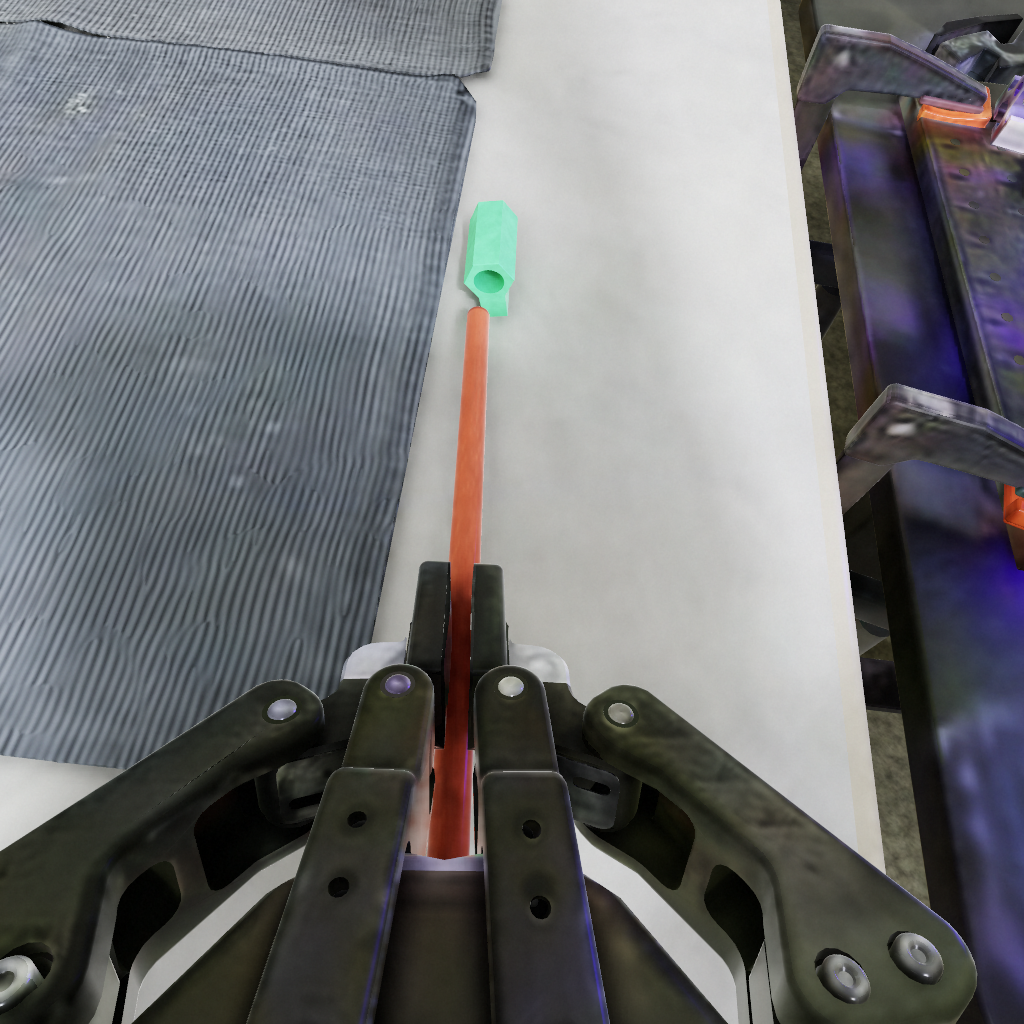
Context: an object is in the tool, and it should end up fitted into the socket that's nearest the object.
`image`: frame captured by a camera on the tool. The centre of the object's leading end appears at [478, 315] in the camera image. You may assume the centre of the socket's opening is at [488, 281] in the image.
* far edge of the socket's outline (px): [488, 293]
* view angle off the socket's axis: 44°
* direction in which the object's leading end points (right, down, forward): [0.00, -0.76, 0.66]
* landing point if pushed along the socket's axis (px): [482, 270]
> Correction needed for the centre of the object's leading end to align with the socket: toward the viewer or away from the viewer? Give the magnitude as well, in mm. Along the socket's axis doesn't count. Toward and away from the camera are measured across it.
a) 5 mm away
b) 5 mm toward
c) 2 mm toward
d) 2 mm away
a
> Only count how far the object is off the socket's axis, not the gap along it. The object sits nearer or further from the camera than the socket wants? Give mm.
Nearer, 5 mm.
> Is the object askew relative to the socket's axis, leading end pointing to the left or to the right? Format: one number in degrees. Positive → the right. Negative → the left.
-1
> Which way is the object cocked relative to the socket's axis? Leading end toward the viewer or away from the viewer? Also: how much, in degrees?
away, 14°
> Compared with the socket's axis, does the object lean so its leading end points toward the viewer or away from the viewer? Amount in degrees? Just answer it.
away, 14°
